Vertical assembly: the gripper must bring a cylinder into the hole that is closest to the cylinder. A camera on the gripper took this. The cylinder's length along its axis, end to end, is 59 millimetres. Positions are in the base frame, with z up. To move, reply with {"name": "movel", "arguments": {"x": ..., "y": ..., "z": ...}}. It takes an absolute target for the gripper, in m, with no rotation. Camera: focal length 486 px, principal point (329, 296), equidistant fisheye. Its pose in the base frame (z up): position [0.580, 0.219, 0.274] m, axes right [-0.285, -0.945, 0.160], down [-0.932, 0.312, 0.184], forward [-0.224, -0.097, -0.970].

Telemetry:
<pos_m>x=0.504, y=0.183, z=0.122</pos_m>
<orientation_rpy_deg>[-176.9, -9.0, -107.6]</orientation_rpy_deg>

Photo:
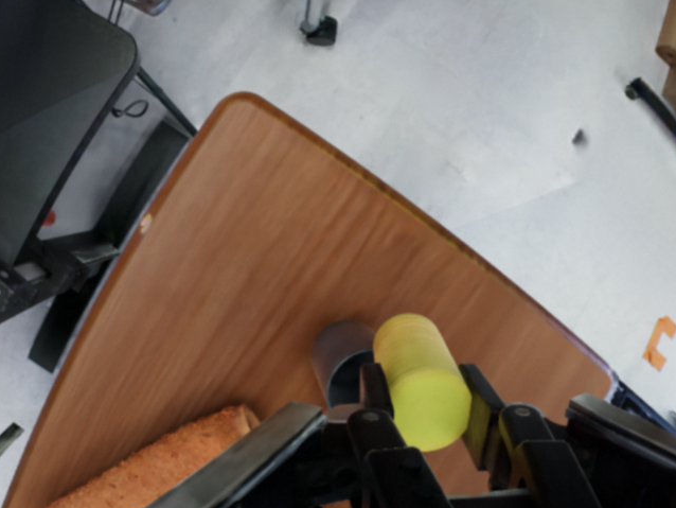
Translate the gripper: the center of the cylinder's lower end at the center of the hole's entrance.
{"name": "movel", "arguments": {"x": 0.479, "y": 0.201, "z": 0.101}}

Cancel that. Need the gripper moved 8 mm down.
{"name": "movel", "arguments": {"x": 0.504, "y": 0.183, "z": 0.114}}
